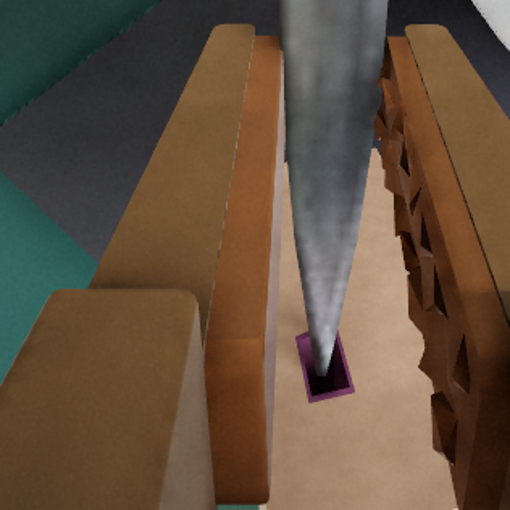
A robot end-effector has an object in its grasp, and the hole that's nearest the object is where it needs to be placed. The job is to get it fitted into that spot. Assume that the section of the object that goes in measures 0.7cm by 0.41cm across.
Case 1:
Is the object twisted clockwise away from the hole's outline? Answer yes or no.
Yes

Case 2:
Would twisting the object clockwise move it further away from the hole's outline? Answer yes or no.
Yes

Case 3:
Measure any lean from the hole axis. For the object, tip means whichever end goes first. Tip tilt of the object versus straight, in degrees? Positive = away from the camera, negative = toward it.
+10°

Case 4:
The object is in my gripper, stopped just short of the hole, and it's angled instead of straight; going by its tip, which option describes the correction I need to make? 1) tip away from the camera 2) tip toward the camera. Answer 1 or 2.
2

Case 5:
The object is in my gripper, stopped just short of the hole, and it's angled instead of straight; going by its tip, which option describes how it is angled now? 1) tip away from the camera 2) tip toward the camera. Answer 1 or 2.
1
